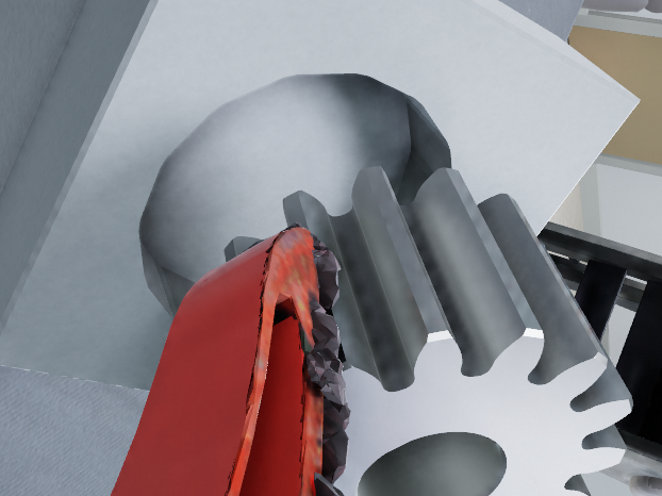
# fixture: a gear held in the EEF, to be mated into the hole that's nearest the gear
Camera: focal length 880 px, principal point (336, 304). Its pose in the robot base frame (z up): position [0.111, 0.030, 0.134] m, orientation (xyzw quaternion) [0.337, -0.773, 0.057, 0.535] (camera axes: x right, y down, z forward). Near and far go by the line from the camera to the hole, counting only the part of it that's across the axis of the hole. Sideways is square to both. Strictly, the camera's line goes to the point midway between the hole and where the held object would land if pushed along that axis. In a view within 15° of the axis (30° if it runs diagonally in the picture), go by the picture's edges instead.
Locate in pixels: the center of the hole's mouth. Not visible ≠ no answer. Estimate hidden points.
(304, 226)
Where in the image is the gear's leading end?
(373, 310)
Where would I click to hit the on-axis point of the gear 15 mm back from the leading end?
(405, 405)
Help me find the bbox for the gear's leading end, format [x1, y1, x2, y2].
[197, 163, 541, 423]
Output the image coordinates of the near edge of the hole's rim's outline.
(228, 100)
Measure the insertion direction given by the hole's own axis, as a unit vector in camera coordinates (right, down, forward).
[-0.35, -0.62, 0.71]
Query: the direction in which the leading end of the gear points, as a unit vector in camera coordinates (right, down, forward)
[-0.20, -0.68, 0.71]
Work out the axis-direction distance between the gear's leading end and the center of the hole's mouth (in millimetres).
20.3
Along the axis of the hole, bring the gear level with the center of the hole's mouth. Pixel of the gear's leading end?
(317, 217)
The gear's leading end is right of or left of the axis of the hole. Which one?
right
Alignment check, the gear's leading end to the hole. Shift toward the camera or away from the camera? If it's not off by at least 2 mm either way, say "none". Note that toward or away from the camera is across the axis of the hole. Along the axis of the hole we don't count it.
none
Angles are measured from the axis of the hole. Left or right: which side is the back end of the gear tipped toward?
Left
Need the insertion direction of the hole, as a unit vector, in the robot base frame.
[-0.13, -0.63, -0.77]
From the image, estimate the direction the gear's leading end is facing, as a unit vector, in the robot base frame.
[-0.12, -0.74, -0.66]
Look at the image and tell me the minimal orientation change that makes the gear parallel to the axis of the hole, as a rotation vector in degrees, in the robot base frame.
[9, -1, -1]
